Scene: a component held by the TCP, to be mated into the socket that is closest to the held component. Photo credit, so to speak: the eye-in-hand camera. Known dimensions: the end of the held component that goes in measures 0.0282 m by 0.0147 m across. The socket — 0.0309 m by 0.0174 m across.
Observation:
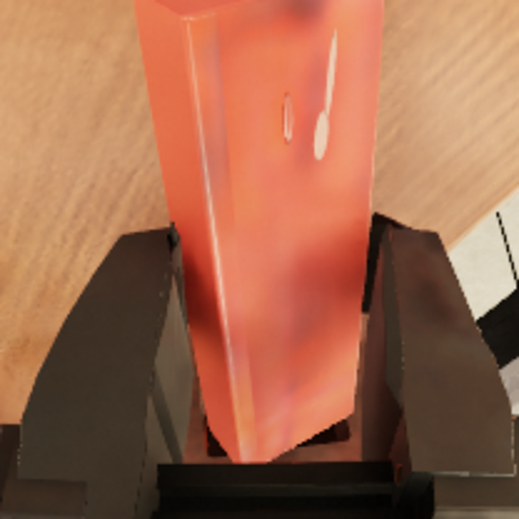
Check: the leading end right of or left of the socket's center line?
right
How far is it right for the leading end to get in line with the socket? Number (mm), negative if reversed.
-1.6
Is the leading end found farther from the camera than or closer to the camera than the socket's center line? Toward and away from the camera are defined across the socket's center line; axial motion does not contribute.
closer
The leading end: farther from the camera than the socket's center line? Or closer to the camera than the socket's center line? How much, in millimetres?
2.7 mm closer
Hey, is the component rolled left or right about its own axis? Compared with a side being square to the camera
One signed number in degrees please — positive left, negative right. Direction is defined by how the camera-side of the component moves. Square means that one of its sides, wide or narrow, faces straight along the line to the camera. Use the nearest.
-34
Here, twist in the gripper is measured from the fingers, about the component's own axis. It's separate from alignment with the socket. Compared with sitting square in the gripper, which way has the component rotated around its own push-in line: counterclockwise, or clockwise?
It has rotated counterclockwise, by 32 degrees.
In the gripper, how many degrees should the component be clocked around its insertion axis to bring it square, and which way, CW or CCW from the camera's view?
32° CW
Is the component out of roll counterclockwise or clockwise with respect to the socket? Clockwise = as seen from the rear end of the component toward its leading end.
counterclockwise
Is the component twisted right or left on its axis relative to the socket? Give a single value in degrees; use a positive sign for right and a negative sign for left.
25
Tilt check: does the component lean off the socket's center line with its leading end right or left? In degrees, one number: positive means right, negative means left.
0
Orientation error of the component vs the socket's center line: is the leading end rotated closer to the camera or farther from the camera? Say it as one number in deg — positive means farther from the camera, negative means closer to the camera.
-7
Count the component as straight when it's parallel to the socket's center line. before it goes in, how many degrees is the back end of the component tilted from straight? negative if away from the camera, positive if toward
-7°
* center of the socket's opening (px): (273, 413)
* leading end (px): (281, 421)
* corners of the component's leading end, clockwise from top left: (207, 427), (315, 371), (354, 415), (243, 477)
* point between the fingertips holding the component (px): (277, 254)
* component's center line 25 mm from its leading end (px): (282, 343)
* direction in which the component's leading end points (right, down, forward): [0.01, 0.61, 0.80]
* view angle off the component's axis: 35°
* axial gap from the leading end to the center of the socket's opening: 1.4 mm
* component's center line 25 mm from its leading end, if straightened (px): (282, 355)
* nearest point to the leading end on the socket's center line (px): (273, 410)
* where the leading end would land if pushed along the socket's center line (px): (281, 424)
